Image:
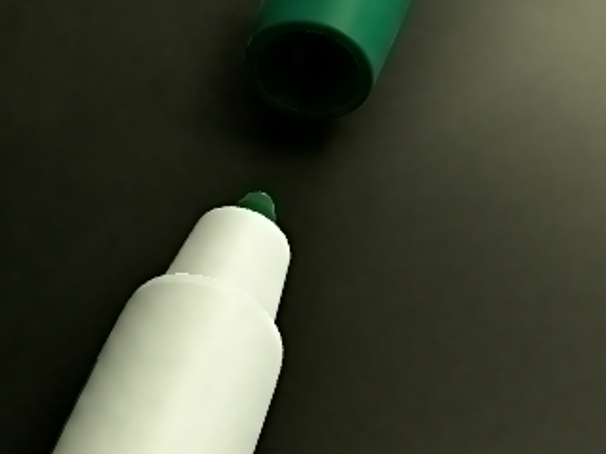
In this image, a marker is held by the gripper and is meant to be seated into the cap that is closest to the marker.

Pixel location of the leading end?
(260, 201)

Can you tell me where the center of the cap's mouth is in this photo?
(307, 73)

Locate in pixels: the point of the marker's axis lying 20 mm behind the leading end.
(207, 325)

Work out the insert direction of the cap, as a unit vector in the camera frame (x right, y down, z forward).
[0.32, -0.65, 0.69]

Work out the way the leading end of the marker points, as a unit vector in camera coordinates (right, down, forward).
[0.32, -0.62, 0.72]

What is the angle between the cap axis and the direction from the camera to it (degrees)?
41

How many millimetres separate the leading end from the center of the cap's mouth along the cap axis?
22.0 mm

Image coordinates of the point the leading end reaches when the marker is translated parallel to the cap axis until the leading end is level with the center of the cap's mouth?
(309, 83)

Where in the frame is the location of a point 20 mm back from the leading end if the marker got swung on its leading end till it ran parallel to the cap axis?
(207, 330)

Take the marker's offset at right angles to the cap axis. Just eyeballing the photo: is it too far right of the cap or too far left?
It's too far right.

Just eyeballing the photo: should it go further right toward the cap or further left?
It should go further left.

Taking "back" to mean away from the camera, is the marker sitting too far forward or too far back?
too far back

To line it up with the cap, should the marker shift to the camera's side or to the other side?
the camera's side

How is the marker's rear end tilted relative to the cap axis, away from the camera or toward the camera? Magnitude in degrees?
2° toward
